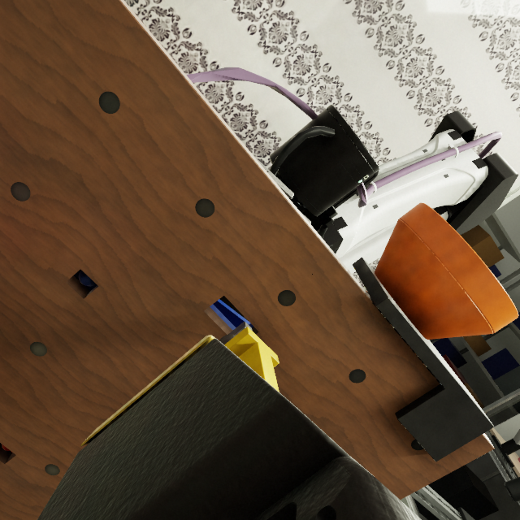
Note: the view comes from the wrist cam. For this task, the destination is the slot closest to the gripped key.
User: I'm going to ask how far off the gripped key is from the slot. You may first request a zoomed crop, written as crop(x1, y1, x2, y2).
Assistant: crop(180, 290, 300, 410)
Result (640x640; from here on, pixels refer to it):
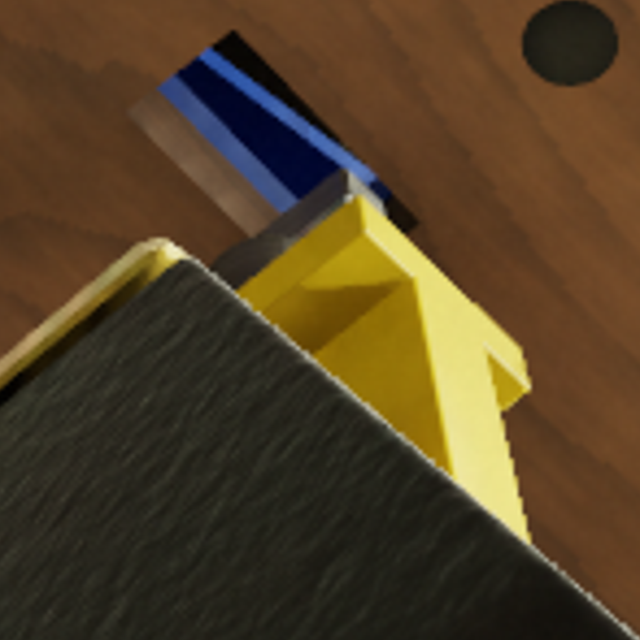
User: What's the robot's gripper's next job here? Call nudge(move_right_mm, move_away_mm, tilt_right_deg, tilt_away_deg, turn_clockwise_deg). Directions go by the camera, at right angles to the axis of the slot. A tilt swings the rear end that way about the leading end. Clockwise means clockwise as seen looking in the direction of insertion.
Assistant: nudge(-0.4, -2.6, -7, 2, 0)
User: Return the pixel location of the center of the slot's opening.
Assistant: (274, 167)
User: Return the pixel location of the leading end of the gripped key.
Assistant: (265, 263)
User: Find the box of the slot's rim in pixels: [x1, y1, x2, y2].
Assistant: [128, 30, 418, 297]
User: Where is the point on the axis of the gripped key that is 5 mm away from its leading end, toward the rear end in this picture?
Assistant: (269, 306)
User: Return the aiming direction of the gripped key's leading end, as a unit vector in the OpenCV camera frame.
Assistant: [-0.11, -0.36, 0.93]
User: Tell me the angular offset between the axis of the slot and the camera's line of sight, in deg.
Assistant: 30
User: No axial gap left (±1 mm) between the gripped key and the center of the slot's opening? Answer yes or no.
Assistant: no
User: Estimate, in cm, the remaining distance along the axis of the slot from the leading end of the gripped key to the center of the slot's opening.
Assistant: 0.7 cm
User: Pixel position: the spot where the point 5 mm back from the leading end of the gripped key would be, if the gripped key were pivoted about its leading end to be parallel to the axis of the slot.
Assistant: (258, 307)
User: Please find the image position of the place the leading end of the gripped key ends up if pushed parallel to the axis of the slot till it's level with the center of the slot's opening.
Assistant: (275, 203)
